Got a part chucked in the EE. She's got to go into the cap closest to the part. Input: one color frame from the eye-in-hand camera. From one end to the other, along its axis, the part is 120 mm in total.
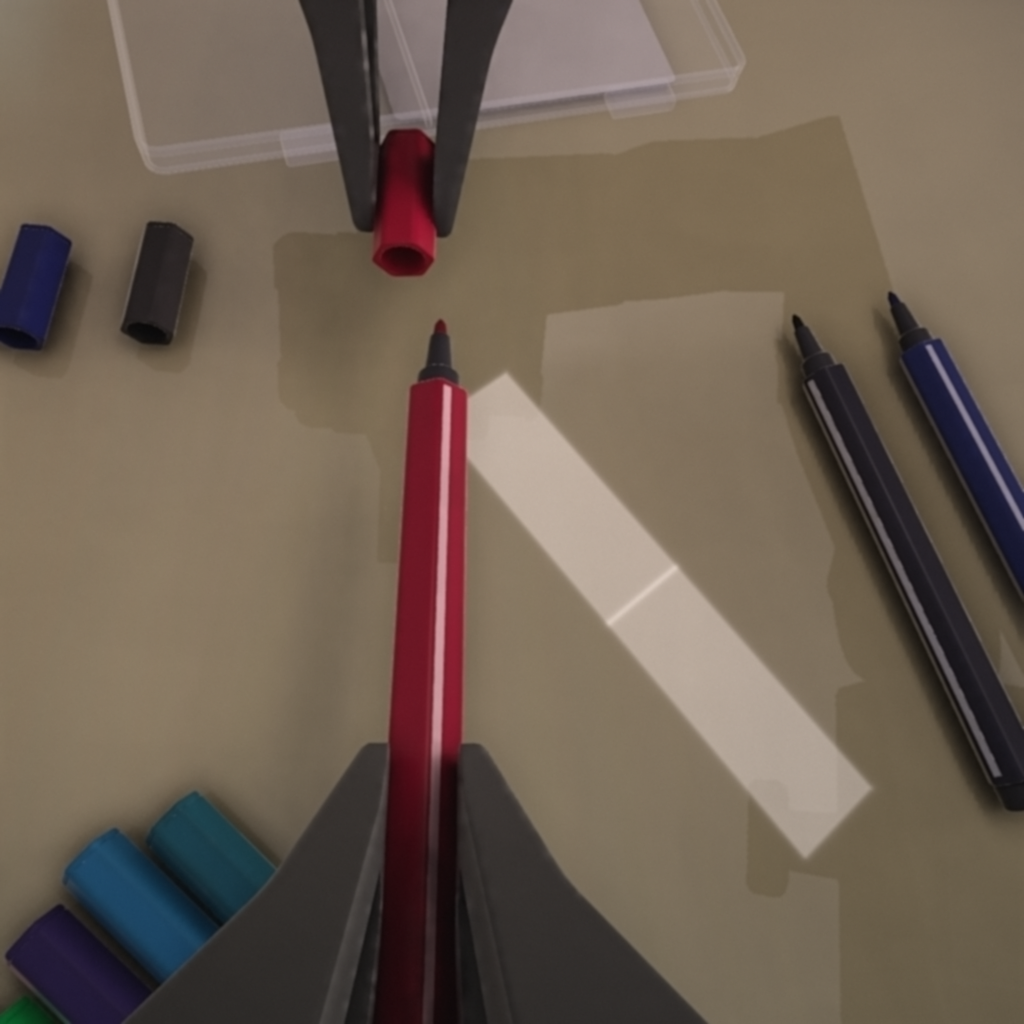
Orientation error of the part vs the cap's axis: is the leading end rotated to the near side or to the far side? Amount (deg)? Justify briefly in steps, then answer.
If it were straight, the part would be seen about 58° from end-on
It's seen about 47° from end-on
Its tail end leans 58 - 47 = 11° to the near side, so its leading end points to the far side
Final answer: 11 deg to the far side
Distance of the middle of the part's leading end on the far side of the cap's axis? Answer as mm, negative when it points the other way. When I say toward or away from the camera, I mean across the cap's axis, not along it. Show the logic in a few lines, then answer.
Leading end at (440, 319), cap at (403, 260)
Gap along the axis ≈ 11.6 mm
Pushed straight in, it lands at (442, 264)
Its miss has a component of 0.7 px to the far side
Scale that way ≈ 3.31 px/mm
Offset = 0.7 / 3.31 = 0.2 mm
Final answer: +0.2
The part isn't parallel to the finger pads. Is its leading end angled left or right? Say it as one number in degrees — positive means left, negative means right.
0
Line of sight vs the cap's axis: 54 deg
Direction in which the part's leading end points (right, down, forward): [-0.02, -0.87, 0.49]
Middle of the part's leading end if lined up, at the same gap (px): (400, 315)
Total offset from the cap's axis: 7.2 mm
